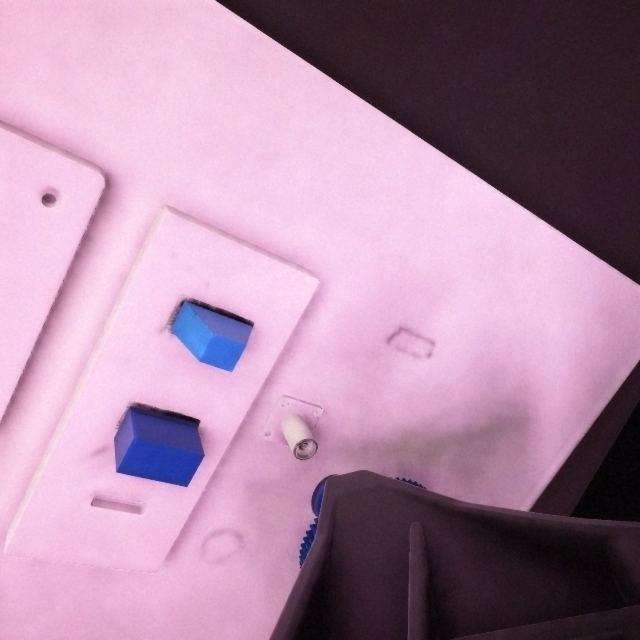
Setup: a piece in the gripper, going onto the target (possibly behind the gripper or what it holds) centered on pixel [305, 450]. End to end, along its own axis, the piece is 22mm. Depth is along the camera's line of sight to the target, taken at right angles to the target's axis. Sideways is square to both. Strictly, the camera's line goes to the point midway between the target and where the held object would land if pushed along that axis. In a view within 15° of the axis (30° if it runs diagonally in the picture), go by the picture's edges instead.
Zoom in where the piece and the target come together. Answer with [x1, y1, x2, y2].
[220, 440, 360, 580]
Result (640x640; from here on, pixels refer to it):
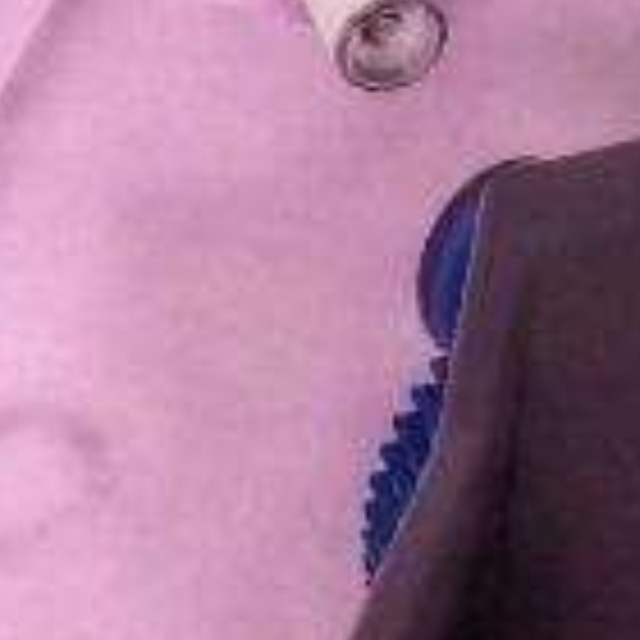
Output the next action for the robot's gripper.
Swing the piece's rear end 20.0 degrees left and 8.6 degrees away from the camera, pivoting on its leading end. Then push it straight on.
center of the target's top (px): [392, 47]
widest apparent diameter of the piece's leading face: 222 px
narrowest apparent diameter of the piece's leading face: 159 px
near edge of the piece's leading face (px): [456, 184]
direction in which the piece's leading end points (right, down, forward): [-0.57, -0.12, 0.81]
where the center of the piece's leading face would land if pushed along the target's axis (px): [393, 51]
